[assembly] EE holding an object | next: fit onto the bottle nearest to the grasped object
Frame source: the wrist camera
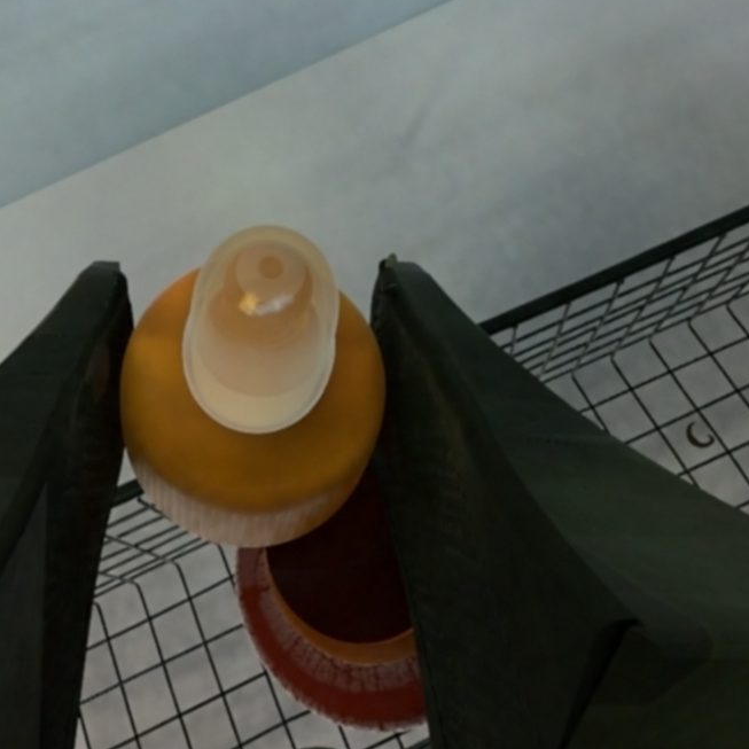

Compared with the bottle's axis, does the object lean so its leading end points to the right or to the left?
Left
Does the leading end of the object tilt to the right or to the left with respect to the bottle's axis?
Left
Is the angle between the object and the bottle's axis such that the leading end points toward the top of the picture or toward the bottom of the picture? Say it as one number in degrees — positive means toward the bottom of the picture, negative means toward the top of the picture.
+1.4
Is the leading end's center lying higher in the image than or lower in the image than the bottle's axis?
Higher
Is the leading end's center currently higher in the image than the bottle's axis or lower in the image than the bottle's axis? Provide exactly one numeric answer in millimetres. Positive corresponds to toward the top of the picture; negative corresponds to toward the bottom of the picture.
+14.0
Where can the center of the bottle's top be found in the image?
(355, 538)
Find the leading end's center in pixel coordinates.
(247, 413)
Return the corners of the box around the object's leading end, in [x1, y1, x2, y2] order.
[123, 298, 371, 548]
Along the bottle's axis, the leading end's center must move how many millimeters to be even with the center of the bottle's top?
Hard to tell from nearly end-on: probably 10 to 23 mm. A side view would settle it.
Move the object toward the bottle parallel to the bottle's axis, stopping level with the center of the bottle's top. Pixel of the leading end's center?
(262, 435)
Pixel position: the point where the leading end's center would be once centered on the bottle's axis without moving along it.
(348, 525)
